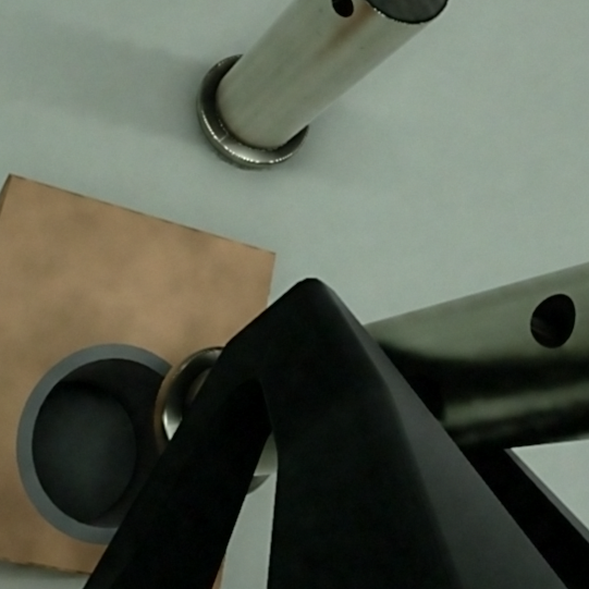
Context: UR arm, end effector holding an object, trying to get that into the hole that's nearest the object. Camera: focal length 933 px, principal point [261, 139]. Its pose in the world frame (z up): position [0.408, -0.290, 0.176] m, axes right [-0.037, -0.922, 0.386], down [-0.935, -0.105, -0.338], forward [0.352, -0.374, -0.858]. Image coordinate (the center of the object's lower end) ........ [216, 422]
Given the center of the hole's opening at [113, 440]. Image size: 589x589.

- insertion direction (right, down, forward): [-0.39, 0.34, 0.86]
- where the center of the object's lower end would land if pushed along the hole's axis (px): [184, 429]
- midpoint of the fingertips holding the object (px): [328, 352]
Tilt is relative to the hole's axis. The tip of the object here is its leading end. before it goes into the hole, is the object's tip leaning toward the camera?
yes
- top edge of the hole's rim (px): [99, 359]
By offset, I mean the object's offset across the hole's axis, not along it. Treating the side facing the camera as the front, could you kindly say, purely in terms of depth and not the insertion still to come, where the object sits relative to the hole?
Behind it
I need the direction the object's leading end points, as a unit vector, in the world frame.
[-0.03, 0.21, -0.98]
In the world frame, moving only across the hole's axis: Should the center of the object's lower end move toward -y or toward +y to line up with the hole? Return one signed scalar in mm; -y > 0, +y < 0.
-10
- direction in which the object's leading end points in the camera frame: [-0.57, 0.33, 0.75]
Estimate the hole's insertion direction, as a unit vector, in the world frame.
[0.00, 0.00, -1.00]
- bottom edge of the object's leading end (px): [230, 498]
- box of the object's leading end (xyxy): [151, 348, 275, 500]
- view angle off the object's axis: 33 degrees
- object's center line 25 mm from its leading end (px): [342, 398]
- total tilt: 12 degrees
